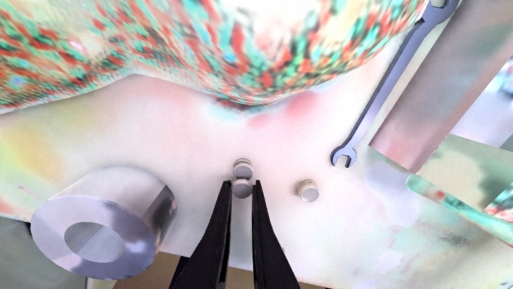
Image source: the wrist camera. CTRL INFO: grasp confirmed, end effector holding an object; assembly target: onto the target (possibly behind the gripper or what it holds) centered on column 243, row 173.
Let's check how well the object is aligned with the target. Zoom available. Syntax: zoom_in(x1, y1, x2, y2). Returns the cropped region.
zoom_in(190, 120, 290, 220)
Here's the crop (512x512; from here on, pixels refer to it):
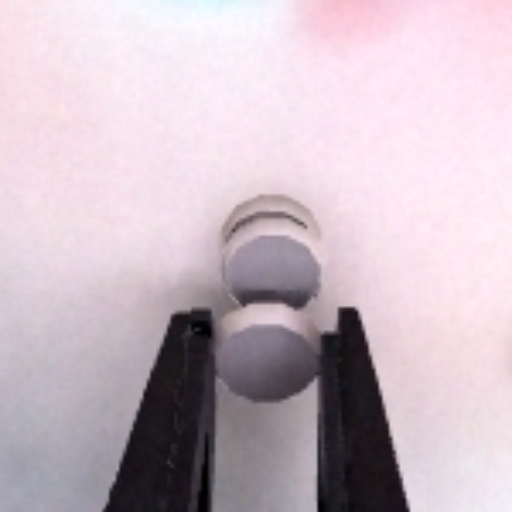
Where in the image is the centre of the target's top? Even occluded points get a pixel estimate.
[273, 275]
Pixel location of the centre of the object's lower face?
[267, 342]
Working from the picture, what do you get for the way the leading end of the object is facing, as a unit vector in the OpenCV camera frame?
[-0.04, -0.46, 0.89]
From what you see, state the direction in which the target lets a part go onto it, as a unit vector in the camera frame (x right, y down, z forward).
[-0.03, -0.37, 0.93]
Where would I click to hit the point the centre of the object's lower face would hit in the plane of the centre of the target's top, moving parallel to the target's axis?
[270, 309]
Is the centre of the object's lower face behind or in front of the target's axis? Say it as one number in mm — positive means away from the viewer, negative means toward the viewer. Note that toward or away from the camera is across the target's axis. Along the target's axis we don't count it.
6
